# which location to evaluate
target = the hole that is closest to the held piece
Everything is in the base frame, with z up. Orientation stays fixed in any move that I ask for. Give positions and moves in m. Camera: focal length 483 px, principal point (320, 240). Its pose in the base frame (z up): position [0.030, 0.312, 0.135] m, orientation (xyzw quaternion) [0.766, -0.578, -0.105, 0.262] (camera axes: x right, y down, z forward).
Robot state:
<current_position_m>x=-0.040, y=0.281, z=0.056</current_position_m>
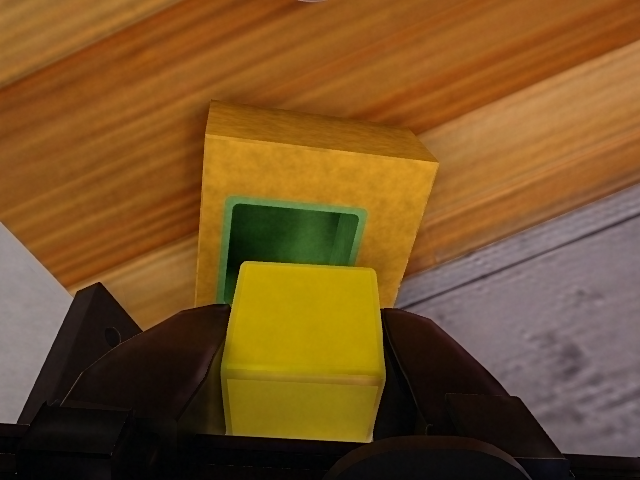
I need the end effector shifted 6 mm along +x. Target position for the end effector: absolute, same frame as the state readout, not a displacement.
x=-0.034, y=0.281, z=0.056
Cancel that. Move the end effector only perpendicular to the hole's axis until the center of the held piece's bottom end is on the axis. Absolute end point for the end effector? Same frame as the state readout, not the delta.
x=-0.039, y=0.284, z=0.056
